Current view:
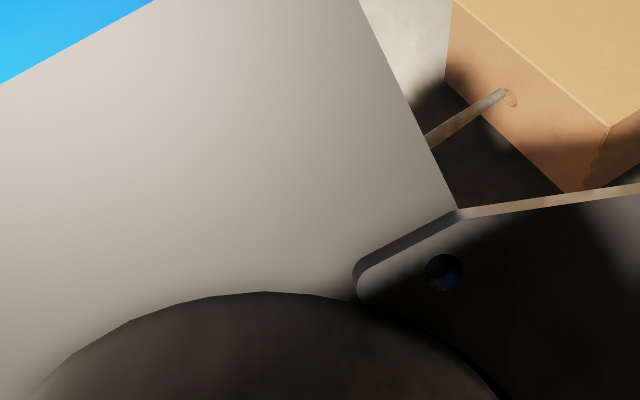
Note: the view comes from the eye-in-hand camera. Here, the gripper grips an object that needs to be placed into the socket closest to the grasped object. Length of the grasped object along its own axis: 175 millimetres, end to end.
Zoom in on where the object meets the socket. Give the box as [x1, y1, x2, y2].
[390, 20, 530, 160]
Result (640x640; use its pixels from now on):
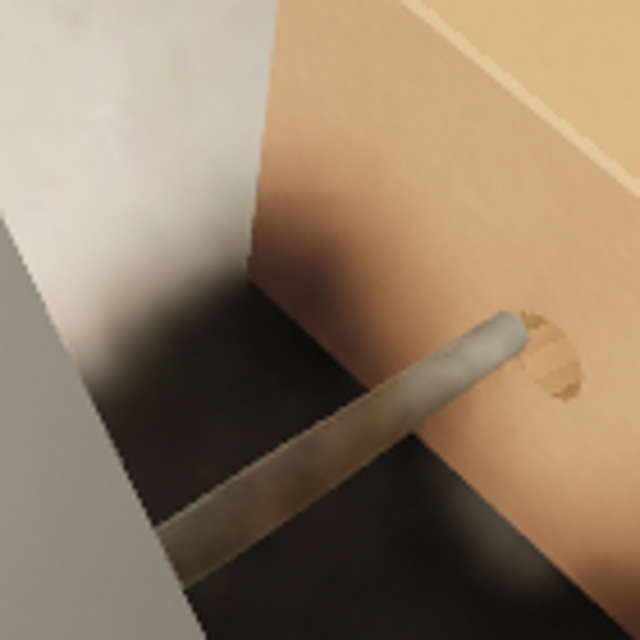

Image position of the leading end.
[510, 331]

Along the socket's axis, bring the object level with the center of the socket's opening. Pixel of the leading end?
[523, 324]

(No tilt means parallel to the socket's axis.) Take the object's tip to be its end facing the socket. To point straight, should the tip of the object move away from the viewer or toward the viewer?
toward

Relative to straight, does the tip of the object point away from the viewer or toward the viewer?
away

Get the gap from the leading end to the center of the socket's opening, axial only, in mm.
1.0 mm

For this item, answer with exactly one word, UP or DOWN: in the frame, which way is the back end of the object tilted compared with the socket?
DOWN

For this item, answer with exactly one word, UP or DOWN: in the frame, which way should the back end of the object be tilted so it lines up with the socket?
UP

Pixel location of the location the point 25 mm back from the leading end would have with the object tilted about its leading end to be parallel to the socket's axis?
[198, 507]

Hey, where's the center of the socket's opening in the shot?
[549, 358]

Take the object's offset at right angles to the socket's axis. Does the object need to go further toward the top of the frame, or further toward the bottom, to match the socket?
Further toward the bottom

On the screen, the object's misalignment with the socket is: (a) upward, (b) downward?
(a) upward

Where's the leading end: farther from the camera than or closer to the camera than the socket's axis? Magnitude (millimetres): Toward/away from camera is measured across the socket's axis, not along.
Farther, 0.7 mm

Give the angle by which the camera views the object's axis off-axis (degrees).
53°

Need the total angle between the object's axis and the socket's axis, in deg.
6°

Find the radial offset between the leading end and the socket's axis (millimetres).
2.8 mm
